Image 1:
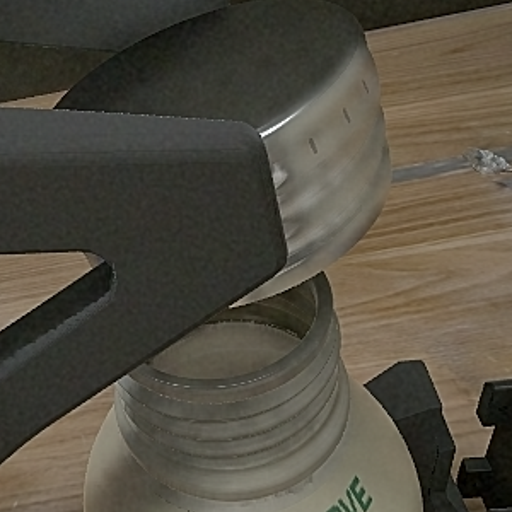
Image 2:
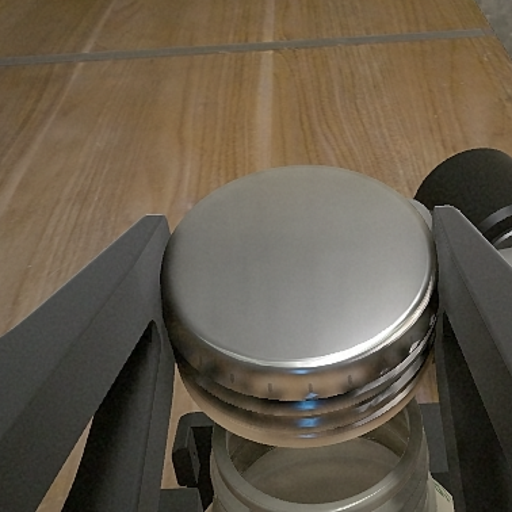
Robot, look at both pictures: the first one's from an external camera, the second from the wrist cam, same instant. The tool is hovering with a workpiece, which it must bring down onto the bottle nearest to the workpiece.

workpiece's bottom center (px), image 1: [227, 197]
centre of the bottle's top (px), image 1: [213, 297]
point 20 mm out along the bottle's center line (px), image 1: [194, 179]
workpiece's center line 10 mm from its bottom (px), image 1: [203, 130]
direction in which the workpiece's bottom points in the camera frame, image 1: [0.37, 0.70, 0.61]
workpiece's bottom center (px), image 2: [306, 329]
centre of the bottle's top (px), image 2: [317, 421]
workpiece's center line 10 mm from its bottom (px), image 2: [302, 286]
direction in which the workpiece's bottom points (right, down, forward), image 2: [0.00, 0.70, 0.71]
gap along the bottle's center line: 16.2 mm
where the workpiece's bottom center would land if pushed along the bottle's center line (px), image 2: [313, 403]
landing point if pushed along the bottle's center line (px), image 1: [238, 290]
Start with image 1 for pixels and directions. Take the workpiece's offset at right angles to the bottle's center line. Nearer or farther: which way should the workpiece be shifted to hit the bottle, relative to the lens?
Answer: Nearer
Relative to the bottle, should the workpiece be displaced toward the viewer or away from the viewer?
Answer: Toward the viewer
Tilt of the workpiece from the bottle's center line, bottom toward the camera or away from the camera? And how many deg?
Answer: 1° away
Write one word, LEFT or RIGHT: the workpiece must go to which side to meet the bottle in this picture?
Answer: LEFT
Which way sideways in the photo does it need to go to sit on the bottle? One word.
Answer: left
